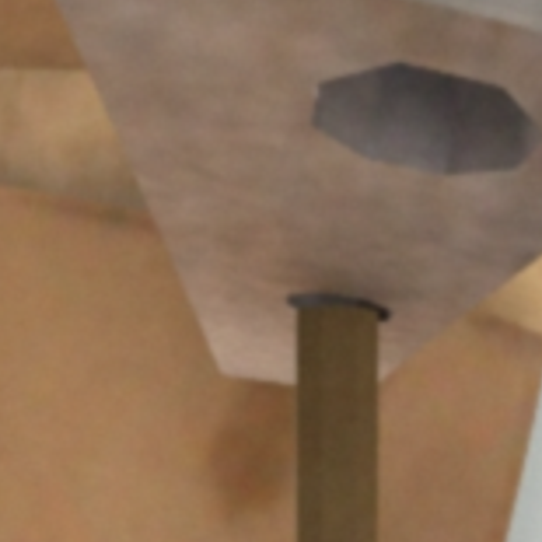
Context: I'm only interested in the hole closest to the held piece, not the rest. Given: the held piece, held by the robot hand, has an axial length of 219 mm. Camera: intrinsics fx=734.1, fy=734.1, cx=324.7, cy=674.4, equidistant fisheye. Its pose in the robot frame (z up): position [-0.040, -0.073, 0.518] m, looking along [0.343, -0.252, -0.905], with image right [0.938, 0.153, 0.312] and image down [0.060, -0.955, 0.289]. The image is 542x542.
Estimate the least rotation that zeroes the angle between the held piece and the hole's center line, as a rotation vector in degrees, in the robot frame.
[2, 0, -9]
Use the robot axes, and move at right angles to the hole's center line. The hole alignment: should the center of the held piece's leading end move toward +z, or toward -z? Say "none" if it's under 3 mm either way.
-z
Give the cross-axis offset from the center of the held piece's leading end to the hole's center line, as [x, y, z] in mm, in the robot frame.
[2.3, 0.0, -6.8]
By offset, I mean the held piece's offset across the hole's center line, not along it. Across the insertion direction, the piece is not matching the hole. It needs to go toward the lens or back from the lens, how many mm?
Back from the lens, 7.1 mm.
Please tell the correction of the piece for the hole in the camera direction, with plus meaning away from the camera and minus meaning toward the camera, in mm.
+7.1 mm
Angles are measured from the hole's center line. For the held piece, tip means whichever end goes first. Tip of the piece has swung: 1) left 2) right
1
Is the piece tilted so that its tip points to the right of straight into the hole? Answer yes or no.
no
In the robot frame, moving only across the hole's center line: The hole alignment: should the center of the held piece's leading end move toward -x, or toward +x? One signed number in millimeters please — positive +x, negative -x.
2.3
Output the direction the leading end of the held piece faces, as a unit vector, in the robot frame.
[-0.15, 0.99, -0.03]
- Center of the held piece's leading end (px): [336, 314]
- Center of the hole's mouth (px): [339, 308]
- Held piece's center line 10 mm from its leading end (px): [336, 404]
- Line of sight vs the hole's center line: 76°
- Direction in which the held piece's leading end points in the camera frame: [0.00, -0.96, -0.28]
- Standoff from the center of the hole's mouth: 2.5 mm
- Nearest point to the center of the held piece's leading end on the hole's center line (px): [335, 328]
